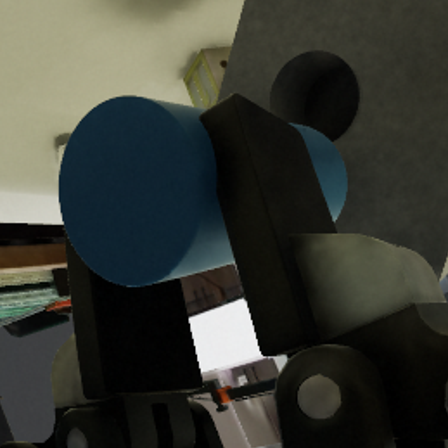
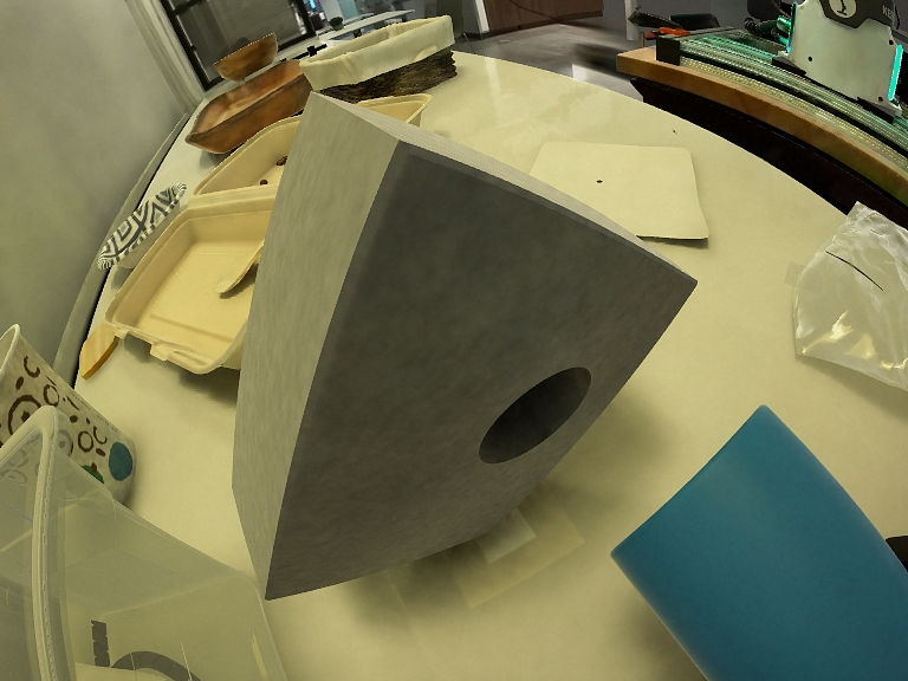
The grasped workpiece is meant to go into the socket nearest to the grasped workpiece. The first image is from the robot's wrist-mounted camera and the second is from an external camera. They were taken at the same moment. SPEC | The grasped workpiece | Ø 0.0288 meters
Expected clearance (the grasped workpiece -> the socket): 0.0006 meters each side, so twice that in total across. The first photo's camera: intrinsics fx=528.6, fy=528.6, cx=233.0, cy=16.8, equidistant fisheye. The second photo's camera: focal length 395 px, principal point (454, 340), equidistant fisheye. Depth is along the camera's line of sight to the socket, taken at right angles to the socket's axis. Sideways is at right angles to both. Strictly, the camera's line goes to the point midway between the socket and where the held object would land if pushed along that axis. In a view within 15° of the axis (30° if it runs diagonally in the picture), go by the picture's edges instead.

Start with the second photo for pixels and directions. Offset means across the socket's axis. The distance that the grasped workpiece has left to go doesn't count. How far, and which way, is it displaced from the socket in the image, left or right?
12.2 mm right
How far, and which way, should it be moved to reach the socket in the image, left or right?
12.2 mm left
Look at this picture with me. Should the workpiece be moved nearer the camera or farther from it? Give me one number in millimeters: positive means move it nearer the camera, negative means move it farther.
-23.9 mm
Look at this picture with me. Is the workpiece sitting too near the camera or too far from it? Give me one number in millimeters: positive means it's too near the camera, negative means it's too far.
+23.9 mm
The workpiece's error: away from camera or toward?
Toward the camera.
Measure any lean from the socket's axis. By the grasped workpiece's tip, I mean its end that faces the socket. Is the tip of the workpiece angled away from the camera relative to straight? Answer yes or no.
yes
